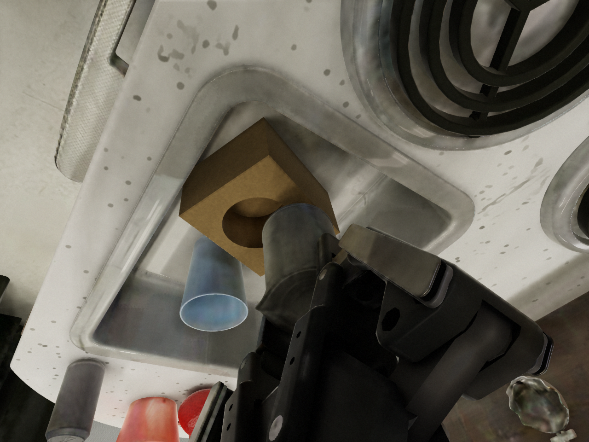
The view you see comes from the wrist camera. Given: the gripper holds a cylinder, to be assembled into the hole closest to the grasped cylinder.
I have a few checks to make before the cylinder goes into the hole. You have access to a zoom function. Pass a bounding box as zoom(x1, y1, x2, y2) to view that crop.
zoom(150, 70, 440, 360)
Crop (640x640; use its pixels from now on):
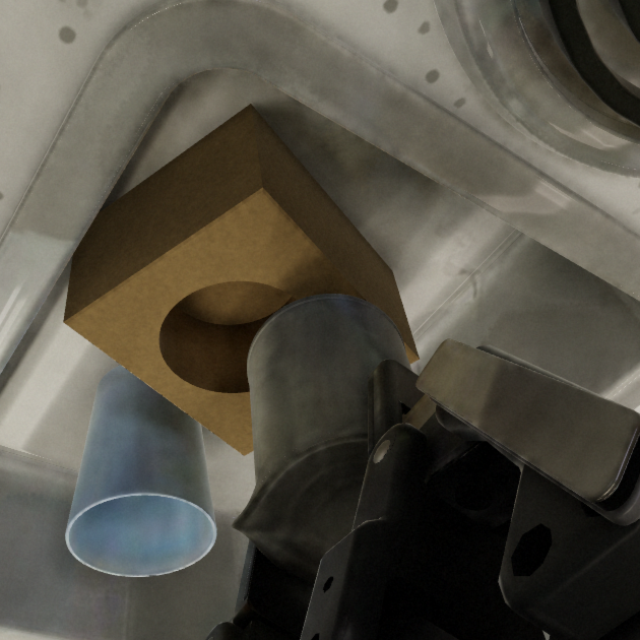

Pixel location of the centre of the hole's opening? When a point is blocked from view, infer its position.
(237, 340)

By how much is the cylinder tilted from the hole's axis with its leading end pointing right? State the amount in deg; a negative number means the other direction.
1

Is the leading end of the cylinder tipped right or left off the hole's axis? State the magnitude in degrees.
Right, 1 degree

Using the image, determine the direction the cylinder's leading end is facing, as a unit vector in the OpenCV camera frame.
[-0.10, -0.49, 0.86]

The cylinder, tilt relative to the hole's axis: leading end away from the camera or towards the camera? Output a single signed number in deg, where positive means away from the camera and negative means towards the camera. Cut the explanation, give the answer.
14

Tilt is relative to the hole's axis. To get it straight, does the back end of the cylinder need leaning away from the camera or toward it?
Away from the camera

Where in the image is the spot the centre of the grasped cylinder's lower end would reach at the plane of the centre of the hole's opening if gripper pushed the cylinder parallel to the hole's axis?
(316, 308)

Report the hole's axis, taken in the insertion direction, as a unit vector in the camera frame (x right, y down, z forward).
[-0.13, -0.68, 0.72]

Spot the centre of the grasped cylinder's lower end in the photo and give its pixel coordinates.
(326, 364)

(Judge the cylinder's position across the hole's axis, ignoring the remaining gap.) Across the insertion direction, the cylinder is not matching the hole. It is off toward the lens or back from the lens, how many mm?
Toward the lens, 8.6 mm.

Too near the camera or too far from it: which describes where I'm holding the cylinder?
Too near the camera.

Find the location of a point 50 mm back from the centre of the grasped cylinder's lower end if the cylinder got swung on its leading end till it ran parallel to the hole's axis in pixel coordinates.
(356, 519)
